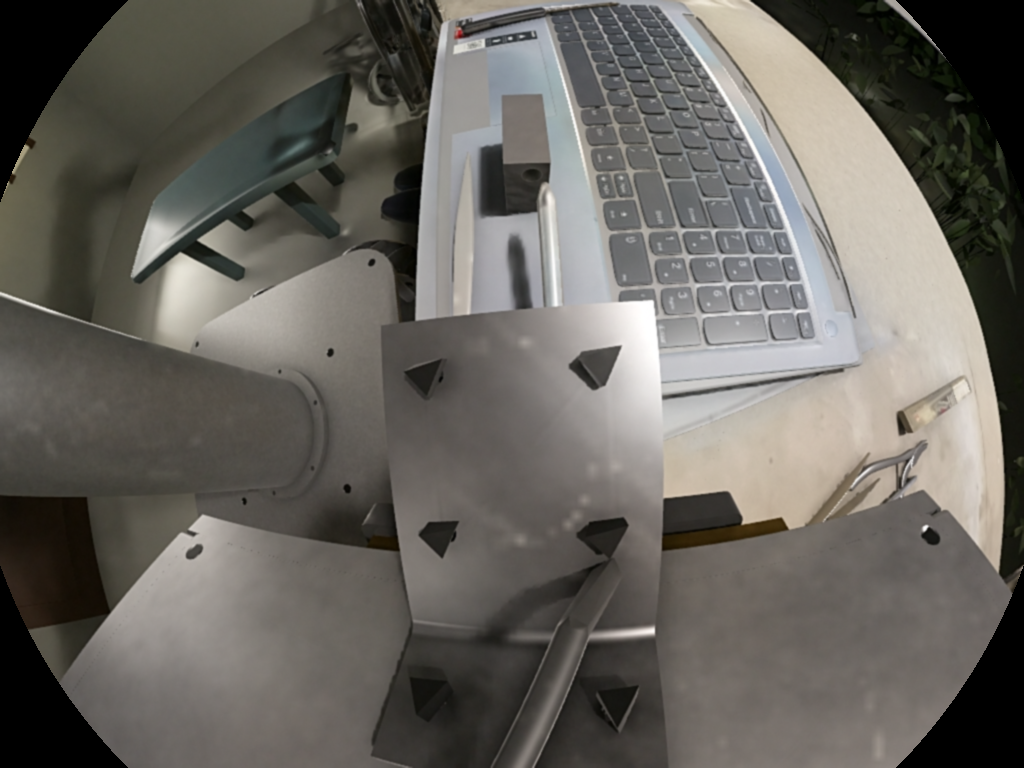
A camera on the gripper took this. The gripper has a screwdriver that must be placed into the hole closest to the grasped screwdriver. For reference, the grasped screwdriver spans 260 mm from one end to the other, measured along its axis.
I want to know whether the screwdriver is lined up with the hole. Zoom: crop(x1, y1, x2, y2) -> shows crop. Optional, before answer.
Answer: crop(490, 160, 610, 280)
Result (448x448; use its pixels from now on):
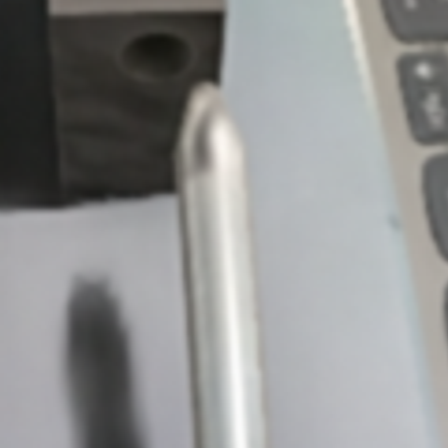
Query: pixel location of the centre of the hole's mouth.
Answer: [156, 56]
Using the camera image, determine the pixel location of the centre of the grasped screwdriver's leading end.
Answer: [204, 81]
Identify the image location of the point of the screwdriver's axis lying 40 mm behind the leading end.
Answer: [229, 417]
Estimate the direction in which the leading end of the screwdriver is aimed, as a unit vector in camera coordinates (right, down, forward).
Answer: [-0.04, -1.00, -0.02]
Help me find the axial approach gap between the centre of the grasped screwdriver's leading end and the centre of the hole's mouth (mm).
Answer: 11.8 mm
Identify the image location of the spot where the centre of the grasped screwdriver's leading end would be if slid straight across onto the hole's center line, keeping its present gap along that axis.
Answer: [162, 130]
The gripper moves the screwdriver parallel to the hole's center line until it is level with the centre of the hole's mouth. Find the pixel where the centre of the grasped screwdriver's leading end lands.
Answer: [196, 6]
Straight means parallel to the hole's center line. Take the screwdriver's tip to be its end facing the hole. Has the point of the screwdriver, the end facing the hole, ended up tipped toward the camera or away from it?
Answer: Toward the camera
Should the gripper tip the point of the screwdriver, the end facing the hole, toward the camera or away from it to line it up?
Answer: Away from it
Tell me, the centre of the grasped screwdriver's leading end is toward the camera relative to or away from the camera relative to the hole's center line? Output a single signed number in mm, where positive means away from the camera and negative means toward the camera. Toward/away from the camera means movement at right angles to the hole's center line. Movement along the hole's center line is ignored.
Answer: -8.7
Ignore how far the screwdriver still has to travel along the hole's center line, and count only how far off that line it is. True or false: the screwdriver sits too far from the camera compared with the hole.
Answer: False
